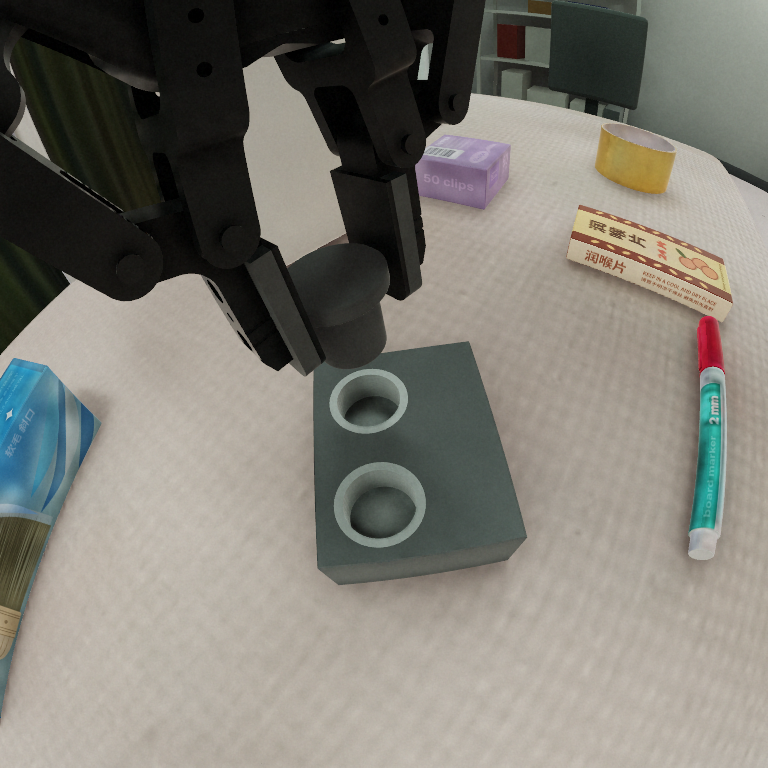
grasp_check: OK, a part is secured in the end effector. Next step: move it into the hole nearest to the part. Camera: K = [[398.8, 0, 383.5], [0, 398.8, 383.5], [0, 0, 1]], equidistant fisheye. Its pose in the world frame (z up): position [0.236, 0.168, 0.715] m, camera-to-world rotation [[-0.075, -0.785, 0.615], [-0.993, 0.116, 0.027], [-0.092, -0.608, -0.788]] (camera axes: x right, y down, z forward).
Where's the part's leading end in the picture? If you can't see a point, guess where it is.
(353, 344)

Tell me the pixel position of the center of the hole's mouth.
(368, 399)

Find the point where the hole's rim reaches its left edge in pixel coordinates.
(337, 406)

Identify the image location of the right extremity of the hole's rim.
(399, 392)

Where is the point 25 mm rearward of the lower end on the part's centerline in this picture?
(332, 280)

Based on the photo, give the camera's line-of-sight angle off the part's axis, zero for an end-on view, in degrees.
46.4 deg

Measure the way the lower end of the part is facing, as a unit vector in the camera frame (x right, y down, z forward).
[0.18, 0.61, 0.77]

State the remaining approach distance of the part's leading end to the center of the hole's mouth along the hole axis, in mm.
31.6 mm

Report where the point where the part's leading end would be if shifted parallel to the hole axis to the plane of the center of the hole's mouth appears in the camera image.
(366, 403)

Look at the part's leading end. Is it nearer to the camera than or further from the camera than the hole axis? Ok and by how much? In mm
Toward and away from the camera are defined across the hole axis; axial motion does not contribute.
nearer, 1.7 mm

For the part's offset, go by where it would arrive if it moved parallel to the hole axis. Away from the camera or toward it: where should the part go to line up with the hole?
Away from it

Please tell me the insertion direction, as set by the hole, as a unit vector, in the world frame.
[0.00, 0.00, -1.00]

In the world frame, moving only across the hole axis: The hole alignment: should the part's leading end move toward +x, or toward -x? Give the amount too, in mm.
+x, 1.8 mm

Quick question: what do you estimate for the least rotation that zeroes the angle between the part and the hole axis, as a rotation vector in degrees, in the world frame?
[5, -1, 0]

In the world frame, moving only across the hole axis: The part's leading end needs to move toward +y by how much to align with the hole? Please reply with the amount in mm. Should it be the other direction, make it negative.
-0.8

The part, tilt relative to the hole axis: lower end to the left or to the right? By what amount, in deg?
right, 4.5 deg
